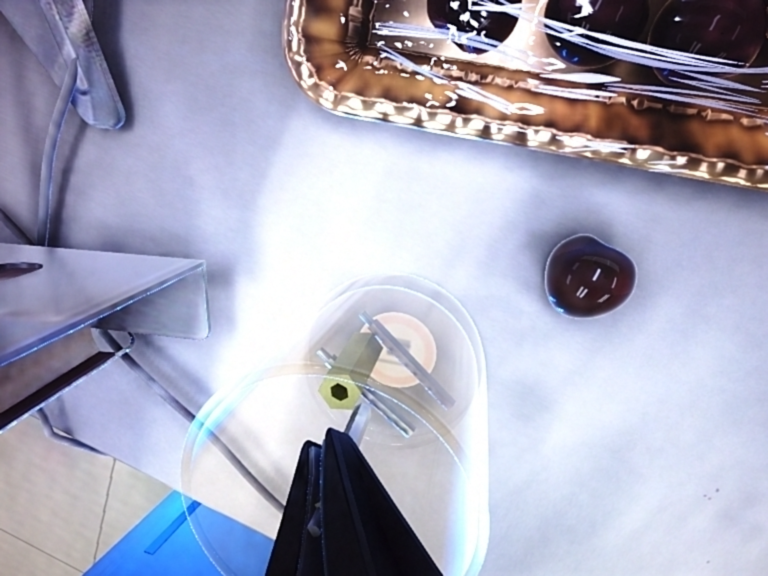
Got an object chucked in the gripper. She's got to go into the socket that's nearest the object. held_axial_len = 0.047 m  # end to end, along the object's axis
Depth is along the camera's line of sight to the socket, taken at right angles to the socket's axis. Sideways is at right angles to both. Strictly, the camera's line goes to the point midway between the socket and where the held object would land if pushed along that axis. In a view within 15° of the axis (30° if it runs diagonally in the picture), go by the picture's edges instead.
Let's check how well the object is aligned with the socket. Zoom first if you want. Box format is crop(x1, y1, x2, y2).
crop(290, 310, 440, 460)
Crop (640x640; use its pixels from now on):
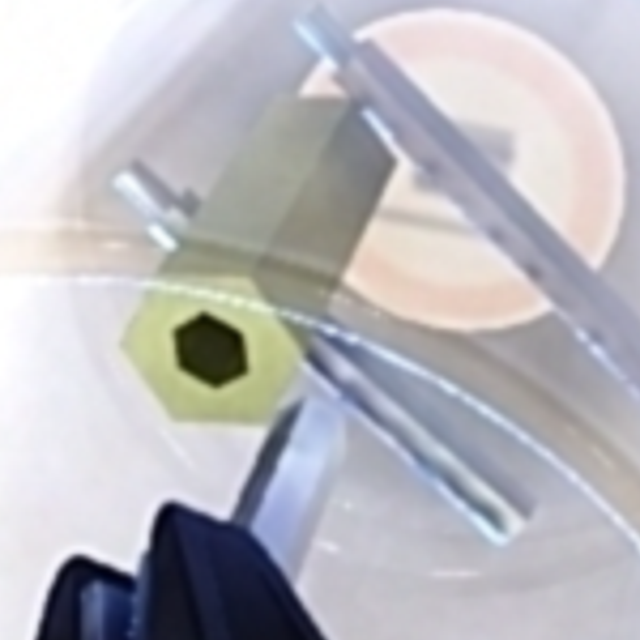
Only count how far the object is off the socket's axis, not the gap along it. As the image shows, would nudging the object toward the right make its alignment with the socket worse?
Yes
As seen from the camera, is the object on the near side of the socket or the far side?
near
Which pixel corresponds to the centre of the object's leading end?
(312, 429)
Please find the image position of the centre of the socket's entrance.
(210, 350)
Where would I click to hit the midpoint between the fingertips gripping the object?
(163, 560)
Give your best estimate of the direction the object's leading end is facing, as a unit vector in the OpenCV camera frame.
[0.19, -0.32, 0.93]
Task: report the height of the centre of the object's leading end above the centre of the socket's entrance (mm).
10.8
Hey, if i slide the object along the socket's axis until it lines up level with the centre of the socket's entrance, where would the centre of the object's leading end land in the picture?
(346, 354)
